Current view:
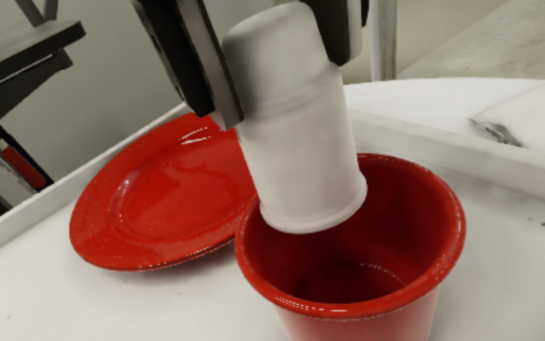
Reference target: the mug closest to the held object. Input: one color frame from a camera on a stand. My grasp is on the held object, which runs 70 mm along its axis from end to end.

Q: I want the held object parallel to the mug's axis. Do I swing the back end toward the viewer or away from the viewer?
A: toward
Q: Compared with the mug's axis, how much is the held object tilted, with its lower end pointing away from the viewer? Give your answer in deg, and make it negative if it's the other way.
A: -3.6
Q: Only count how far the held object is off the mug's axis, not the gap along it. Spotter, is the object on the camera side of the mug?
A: No
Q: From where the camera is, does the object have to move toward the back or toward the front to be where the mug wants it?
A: front
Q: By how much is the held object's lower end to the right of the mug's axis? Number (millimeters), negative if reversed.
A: -9
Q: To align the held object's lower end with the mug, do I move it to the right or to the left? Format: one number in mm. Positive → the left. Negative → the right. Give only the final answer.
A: -9
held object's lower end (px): (311, 197)
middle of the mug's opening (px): (337, 217)
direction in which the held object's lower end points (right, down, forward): [0.34, 0.70, 0.63]
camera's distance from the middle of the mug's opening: 14.3 cm
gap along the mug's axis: 5 mm
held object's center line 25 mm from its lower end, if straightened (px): (300, 149)
